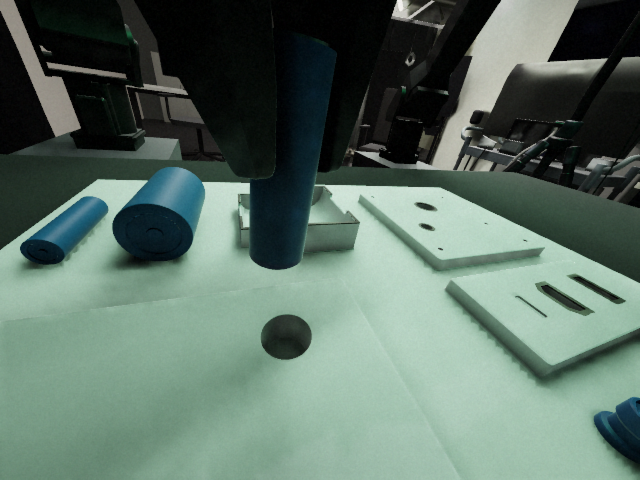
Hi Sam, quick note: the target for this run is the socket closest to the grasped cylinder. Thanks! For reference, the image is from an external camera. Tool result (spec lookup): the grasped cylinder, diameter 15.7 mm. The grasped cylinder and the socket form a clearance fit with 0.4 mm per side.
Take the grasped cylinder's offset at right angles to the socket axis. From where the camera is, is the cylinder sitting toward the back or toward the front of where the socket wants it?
back
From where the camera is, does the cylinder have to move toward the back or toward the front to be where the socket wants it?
front
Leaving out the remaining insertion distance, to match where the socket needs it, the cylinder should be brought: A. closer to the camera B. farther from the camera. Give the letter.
A
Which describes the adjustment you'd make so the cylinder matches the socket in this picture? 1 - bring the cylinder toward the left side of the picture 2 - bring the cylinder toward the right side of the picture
2
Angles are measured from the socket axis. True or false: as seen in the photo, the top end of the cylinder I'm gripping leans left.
False
